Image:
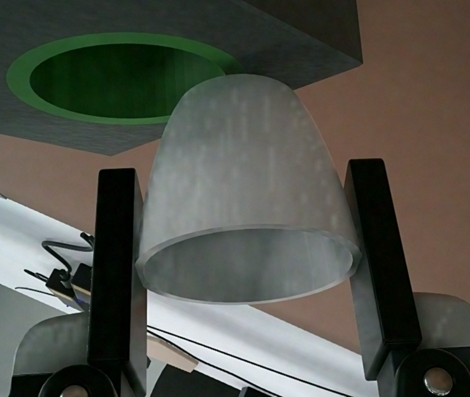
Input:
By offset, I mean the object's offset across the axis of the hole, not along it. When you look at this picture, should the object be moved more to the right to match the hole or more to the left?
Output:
left
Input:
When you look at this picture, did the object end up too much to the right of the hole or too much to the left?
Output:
right
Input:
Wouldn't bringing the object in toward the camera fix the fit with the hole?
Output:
No
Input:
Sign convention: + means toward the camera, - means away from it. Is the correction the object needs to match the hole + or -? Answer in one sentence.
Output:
The correction is -.
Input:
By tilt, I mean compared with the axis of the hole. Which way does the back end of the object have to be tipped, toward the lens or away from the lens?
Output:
Away from the lens
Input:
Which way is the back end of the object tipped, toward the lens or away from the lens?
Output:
Toward the lens
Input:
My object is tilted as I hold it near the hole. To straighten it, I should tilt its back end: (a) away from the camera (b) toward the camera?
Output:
a
